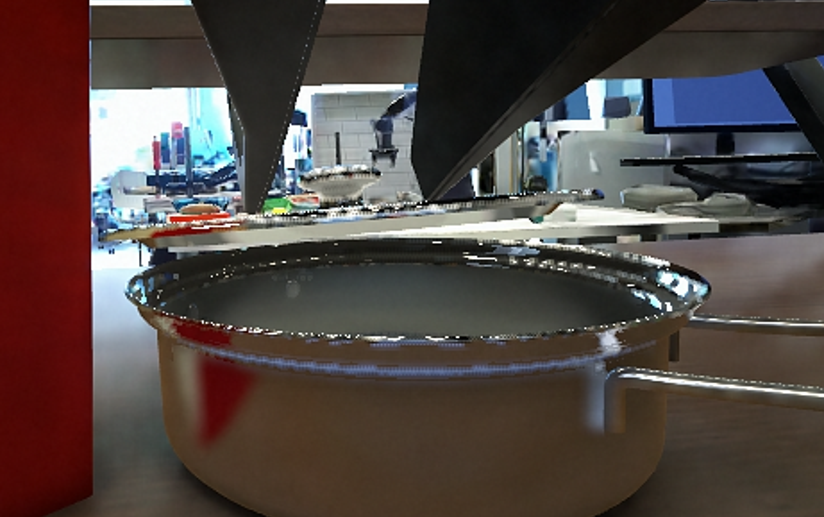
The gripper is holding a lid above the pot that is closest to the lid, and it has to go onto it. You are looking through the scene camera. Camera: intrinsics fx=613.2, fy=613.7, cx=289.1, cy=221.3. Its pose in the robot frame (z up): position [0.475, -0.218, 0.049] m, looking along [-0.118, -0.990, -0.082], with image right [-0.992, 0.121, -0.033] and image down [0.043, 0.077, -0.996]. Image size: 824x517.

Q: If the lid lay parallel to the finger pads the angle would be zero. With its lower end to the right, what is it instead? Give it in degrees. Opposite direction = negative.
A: 0
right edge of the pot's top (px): (675, 263)
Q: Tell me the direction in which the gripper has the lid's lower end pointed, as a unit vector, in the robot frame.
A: [-0.04, 0.09, -1.00]
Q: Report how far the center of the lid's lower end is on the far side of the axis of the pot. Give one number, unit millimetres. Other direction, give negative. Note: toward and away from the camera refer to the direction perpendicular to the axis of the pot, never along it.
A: +12
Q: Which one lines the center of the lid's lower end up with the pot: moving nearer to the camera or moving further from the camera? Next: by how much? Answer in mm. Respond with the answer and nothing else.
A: 12 mm nearer
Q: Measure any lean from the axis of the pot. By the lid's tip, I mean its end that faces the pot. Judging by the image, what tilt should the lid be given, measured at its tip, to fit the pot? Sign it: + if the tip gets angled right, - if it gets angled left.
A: -3°
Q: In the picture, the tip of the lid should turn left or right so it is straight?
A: left
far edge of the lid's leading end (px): (349, 226)
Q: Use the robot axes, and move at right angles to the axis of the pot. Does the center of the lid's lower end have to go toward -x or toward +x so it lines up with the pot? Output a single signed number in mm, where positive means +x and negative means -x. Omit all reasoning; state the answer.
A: -7
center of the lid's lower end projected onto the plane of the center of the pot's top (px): (343, 259)
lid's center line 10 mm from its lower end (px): (339, 182)
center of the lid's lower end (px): (343, 230)
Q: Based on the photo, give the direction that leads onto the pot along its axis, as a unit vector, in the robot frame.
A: [0.00, 0.00, -1.00]
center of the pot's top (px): (394, 267)
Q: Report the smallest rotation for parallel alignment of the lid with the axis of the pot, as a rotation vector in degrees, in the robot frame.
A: [-5, -2, 0]
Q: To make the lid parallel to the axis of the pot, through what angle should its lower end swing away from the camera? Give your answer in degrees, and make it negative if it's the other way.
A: +4
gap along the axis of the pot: 6 mm
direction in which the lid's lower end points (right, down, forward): [0.08, 1.00, 0.00]
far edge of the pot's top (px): (385, 238)
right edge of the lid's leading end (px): (551, 213)
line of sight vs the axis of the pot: 81°
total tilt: 6°
